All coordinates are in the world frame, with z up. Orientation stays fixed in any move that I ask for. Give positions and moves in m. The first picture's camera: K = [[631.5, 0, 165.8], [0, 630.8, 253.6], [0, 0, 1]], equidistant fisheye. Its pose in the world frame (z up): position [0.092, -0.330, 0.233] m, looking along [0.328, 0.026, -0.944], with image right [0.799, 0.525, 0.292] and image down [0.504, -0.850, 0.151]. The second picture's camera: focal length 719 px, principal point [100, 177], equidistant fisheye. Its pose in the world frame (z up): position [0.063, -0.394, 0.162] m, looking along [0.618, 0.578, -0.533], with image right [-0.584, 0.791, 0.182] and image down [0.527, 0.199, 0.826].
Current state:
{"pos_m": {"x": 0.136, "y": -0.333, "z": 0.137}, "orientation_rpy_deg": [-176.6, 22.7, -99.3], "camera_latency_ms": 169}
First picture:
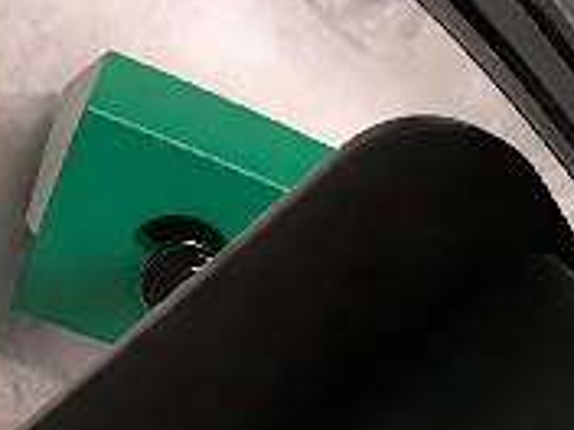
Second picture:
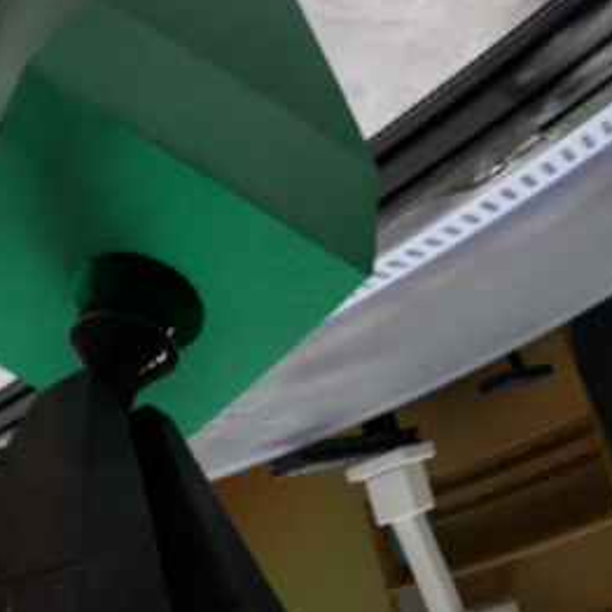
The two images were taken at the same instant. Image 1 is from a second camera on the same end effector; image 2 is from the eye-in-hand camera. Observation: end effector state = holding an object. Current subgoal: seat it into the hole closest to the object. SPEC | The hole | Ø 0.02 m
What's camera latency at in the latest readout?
169 ms

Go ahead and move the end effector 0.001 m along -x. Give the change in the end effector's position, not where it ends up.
{"x": -0.001, "y": 0.000, "z": 0.000}

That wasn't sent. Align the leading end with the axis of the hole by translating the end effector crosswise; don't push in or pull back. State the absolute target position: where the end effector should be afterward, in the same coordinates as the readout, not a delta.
{"x": 0.136, "y": -0.333, "z": 0.137}
